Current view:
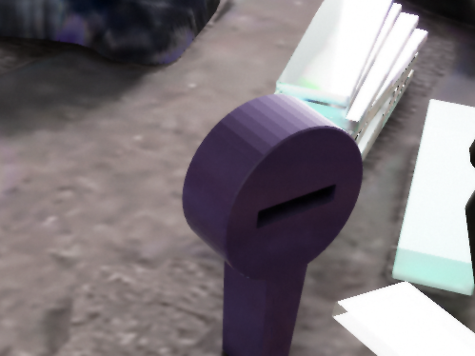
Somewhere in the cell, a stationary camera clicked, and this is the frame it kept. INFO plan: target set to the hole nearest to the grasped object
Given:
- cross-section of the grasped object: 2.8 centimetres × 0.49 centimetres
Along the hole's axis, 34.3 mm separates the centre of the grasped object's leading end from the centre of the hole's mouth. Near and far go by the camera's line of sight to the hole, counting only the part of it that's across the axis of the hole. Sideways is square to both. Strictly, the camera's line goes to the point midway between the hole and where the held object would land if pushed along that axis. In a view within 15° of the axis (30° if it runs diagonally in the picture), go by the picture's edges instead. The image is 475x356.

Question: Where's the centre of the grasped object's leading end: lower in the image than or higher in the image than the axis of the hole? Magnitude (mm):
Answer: Lower, 7.2 mm
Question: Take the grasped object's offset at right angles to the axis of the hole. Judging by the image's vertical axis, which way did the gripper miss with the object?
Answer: Down
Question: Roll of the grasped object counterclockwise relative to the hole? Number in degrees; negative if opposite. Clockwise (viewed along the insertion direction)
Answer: -8
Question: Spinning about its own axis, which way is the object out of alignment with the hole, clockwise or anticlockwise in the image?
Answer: It's out clockwise.
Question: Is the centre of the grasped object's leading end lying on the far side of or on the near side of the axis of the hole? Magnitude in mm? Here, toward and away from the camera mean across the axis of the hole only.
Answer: Far side, 6.6 mm
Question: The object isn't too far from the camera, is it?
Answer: Yes, it is.
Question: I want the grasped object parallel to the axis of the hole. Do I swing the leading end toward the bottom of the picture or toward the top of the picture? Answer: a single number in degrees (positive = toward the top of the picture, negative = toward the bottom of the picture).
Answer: 0
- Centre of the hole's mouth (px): [297, 205]
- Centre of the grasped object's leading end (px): [369, 297]
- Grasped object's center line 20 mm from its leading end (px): [420, 339]
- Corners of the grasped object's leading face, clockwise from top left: [334, 301], [406, 279], [402, 294], [330, 316]
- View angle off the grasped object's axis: 58°
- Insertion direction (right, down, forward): [-0.59, -0.45, 0.67]
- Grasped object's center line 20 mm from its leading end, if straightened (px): [420, 339]
